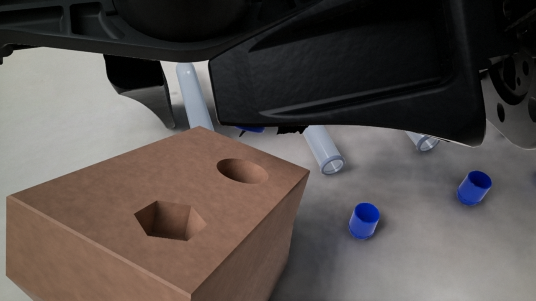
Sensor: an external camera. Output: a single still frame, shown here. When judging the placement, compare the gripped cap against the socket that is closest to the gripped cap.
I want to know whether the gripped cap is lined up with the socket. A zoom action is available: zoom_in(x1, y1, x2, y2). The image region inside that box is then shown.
zoom_in(180, 90, 280, 190)
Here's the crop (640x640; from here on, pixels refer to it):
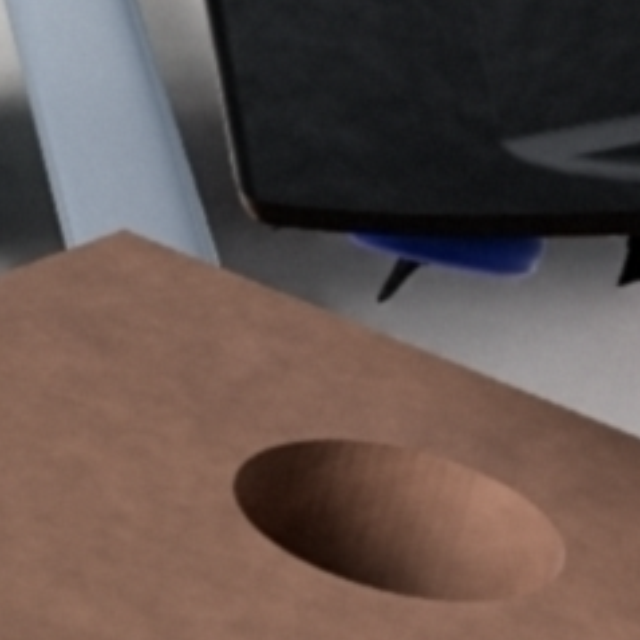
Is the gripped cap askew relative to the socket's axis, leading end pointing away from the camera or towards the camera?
Towards
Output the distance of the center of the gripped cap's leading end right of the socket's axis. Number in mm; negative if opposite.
-1.4
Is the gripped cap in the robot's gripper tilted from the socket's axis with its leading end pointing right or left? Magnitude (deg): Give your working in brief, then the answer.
Leading end at [437, 258]
10 mm back along its center line: [477, 70]
If it were straight, that would be at [483, 78]
The difference has a component of 7.8 px left
At about 19.46 px/mm, that's 7.8 / 19.46 = 0.4 mm
Its tail end leans asin(0.4 / 10) = 2° that way, so its leading end points right
So: 2 degrees right
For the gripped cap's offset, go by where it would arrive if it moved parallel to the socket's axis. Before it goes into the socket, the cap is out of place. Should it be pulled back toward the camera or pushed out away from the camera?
Pulled back
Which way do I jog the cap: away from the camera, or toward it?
toward
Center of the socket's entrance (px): [400, 516]
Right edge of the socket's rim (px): [564, 557]
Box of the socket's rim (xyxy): [233, 439, 564, 602]
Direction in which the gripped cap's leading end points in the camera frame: [-0.21, 0.97, 0.12]
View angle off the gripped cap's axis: 85 degrees
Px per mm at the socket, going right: 19.4
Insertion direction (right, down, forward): [-0.25, 0.90, 0.36]
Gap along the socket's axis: 11.7 mm
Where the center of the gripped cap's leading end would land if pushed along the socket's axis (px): [387, 457]
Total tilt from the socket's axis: 15 degrees
